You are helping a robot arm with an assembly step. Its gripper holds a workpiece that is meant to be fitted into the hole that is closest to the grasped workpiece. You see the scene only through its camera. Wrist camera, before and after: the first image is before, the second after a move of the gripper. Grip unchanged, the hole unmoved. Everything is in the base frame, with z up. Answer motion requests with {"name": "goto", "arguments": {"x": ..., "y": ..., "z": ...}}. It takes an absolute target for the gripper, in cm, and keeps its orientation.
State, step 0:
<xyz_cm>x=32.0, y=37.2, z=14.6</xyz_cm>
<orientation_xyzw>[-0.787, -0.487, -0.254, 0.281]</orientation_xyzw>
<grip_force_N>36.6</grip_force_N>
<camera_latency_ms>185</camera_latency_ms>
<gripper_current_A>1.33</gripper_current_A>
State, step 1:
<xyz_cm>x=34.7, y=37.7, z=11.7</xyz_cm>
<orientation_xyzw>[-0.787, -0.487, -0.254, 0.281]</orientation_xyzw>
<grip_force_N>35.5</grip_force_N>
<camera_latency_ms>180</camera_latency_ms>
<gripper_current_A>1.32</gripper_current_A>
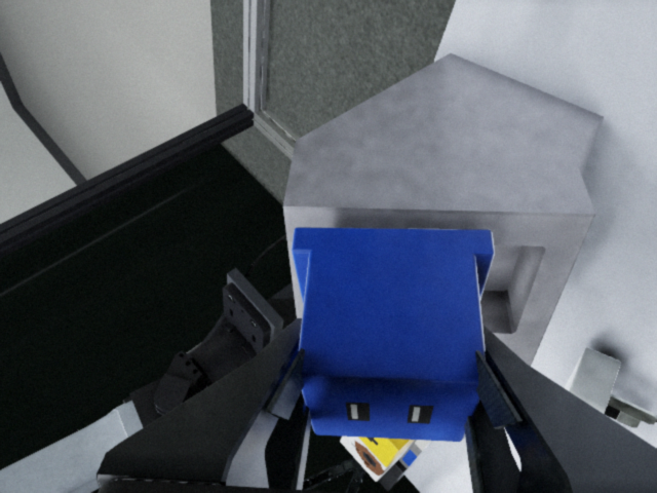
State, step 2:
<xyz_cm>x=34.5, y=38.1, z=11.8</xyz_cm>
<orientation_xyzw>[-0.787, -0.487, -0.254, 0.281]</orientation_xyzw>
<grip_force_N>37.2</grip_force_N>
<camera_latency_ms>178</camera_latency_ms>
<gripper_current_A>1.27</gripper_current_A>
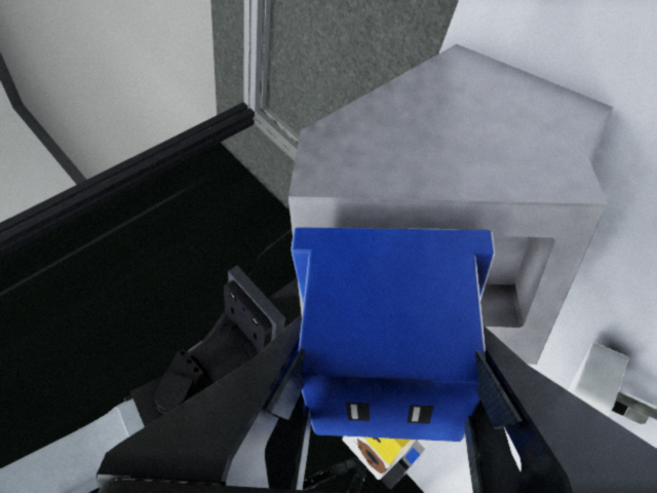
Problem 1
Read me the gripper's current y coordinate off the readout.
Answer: 38.1
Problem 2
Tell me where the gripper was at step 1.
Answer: x=34.7, y=37.7, z=11.7
